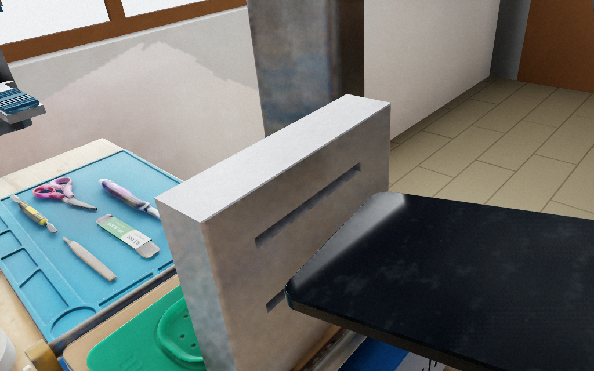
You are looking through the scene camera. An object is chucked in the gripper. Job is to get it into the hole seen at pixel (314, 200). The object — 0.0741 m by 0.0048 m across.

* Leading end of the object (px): (334, 238)
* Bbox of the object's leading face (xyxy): [280, 191, 375, 299]
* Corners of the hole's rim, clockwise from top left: (254, 238), (360, 161), (360, 171), (256, 249)
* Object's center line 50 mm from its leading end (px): (468, 268)
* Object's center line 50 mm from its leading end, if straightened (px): (461, 294)
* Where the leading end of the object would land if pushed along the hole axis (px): (283, 215)
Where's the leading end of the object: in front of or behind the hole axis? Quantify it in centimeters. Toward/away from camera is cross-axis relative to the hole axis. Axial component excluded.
In front, 1.72 cm
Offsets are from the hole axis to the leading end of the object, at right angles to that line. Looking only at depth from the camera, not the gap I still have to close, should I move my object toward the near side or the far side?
Toward the far side.
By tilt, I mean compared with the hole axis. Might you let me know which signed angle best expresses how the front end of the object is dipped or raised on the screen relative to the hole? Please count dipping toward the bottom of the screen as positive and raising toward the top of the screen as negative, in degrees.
+10°
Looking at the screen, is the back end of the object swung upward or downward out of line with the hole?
upward
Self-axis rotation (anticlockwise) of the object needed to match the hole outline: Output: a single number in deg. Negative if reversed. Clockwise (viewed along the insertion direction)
+1
